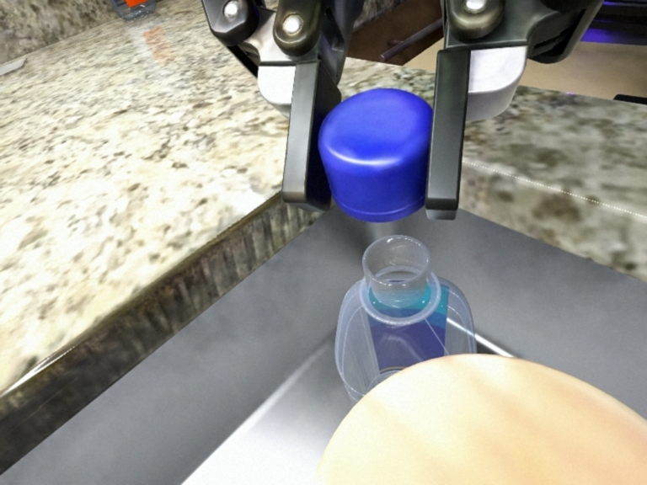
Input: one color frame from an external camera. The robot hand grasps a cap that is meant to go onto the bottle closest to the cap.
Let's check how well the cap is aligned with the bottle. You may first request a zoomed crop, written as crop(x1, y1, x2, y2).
crop(210, 30, 560, 380)
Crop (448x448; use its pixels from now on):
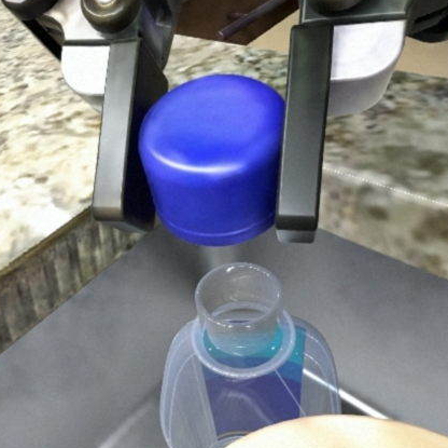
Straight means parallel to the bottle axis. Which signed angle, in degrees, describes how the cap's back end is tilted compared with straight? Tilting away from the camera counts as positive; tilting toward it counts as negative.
-12°
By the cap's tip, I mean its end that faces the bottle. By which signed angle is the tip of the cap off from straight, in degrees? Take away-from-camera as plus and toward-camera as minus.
+12°
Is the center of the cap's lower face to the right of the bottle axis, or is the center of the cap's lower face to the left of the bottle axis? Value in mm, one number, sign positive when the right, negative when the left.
-2
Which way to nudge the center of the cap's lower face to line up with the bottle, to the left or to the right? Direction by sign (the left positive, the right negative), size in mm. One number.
-2
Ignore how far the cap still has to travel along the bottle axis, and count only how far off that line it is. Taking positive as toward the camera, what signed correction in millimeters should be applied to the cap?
-2 mm
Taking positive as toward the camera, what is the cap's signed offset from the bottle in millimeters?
+2 mm
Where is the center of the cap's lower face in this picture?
(221,192)
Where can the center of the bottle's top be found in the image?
(238,293)
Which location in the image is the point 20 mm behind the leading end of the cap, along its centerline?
(211,125)
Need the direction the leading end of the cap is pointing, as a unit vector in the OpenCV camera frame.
[0.23, 0.52, 0.82]
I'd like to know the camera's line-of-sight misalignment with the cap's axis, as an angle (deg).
41°
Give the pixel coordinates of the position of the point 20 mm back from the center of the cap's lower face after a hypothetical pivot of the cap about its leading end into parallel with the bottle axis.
(212,112)
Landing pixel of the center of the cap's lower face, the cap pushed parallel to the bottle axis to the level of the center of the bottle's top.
(232,299)
